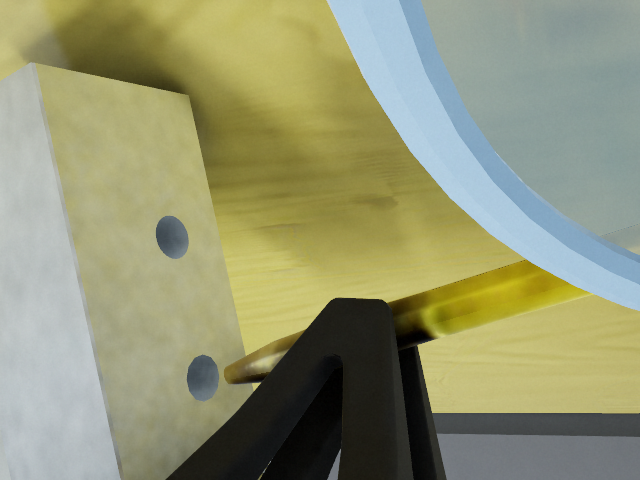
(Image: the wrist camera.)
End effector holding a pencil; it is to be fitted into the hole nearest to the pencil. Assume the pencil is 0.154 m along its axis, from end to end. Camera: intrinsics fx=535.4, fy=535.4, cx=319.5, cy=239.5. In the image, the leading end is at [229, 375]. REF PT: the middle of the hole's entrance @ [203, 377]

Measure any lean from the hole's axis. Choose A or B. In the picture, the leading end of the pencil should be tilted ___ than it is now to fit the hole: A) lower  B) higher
B
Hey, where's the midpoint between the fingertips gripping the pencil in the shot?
[373, 312]
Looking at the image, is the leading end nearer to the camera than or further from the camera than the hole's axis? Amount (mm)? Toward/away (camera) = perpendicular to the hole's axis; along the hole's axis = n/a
4 mm nearer
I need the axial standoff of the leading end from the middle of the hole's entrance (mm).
13
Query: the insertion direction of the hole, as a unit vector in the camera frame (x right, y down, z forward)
[-0.85, 0.20, 0.48]
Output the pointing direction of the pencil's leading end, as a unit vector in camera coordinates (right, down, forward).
[-0.86, 0.34, 0.38]
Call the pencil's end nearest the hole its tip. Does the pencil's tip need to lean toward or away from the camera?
It needs to lean away from the camera.
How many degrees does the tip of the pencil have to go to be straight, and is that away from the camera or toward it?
4.3°, away from the camera
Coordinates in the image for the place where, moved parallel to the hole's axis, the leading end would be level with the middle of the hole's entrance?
[193, 378]
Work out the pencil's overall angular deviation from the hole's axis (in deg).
10.0
